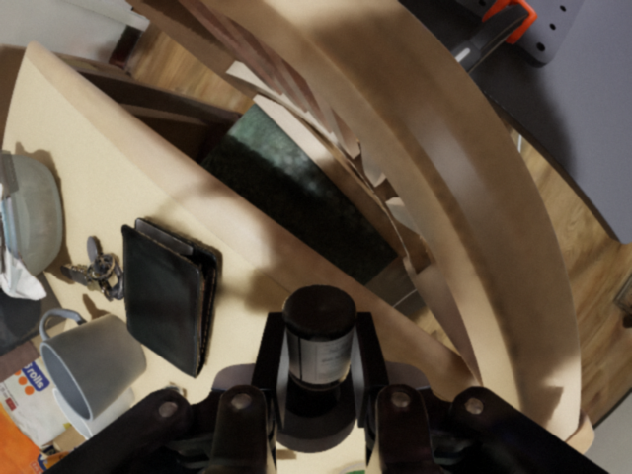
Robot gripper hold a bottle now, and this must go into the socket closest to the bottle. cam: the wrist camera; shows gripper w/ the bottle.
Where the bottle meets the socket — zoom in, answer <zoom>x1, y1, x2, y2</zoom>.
<zoom>240, 260, 420, 440</zoom>
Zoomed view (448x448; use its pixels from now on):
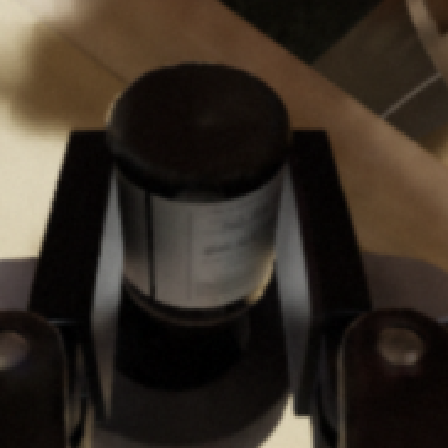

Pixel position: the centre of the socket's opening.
[172, 323]

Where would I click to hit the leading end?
[194, 294]

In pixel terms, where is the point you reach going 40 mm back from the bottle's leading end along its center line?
[197, 144]

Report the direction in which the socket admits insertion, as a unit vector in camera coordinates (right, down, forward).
[-0.01, 0.84, 0.55]

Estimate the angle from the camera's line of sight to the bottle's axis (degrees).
33 deg

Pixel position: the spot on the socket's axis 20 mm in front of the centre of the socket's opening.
[171, 269]

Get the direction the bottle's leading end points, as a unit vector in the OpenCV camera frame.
[-0.01, 0.87, 0.49]

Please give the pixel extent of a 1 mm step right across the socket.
5.5

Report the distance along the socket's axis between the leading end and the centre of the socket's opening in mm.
4 mm

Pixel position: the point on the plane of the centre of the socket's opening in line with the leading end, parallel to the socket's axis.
[193, 304]

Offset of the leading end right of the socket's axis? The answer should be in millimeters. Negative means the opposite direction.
4

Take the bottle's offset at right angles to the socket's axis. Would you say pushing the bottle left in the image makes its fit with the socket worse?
No

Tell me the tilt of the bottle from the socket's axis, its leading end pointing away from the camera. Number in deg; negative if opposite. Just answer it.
-4

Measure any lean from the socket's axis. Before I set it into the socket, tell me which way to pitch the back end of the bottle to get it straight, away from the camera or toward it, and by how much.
Toward the camera by 4°

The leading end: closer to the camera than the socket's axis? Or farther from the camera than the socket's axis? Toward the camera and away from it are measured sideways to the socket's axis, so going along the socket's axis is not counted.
Farther

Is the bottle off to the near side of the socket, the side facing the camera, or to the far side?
far
